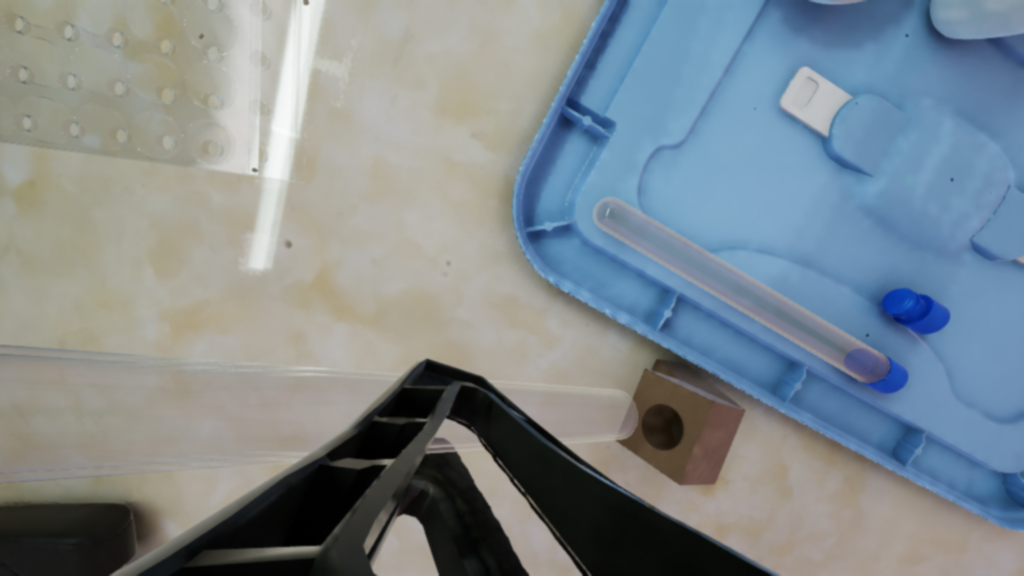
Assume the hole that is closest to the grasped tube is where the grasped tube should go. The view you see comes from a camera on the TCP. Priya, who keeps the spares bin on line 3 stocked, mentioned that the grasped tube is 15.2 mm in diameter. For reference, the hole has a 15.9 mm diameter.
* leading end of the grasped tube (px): (616, 414)
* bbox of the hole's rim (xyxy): [641, 404, 683, 450]
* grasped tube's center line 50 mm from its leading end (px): (502, 413)
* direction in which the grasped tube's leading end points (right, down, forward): [0.71, 0.22, 0.67]
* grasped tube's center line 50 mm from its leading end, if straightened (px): (498, 394)
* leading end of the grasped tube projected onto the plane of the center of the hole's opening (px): (659, 421)
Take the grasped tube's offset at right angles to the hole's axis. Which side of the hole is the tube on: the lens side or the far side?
the far side
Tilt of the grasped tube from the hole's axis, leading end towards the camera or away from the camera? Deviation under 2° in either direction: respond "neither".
away
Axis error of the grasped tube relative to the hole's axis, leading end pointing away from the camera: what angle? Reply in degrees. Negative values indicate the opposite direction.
2.5
